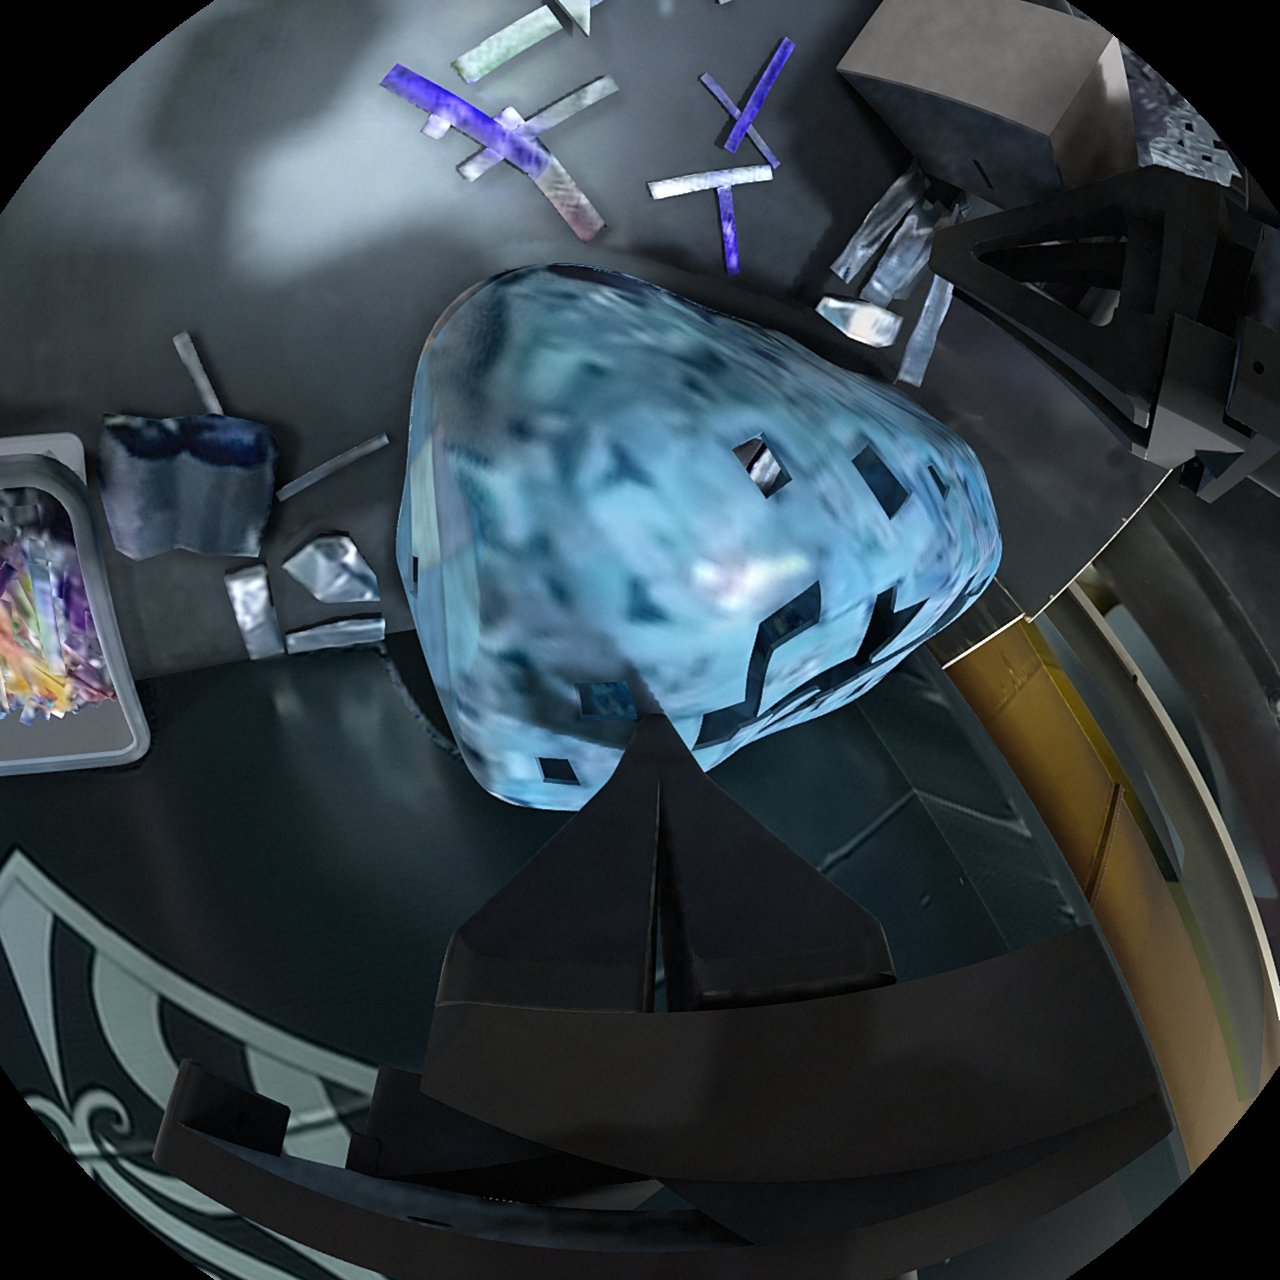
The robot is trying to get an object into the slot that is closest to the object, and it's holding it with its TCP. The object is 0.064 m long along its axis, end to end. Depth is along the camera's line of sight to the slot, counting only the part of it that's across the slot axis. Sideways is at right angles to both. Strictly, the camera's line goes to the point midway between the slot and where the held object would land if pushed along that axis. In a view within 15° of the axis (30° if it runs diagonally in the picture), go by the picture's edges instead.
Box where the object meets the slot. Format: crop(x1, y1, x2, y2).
crop(790, 50, 1090, 350)
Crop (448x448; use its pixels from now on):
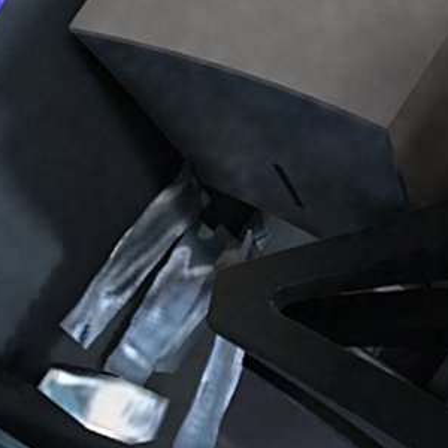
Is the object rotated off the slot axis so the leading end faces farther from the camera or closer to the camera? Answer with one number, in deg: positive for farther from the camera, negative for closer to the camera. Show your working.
If it were straight, the object would be seen about 74° from end-on
It's seen about 65° from end-on
Its tail end leans 74 - 65 = 9° closer to the camera, so its leading end points farther from the camera
=> 9
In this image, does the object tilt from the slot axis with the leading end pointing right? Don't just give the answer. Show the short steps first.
Leading end at [261, 248]
50 mm back along its center line: [196, 444]
If it were straight, that would be at [144, 418]
The difference has a component of 56.2 px right
At about 4.75 px/mm, that's 56.2 / 4.75 = 11.8 mm
Its tail end leans asin(11.8 / 50) = 14° that way, so its leading end points left
=> No
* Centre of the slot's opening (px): [289, 186]
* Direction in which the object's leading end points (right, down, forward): [0.27, -0.82, -0.51]
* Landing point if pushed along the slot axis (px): [298, 193]
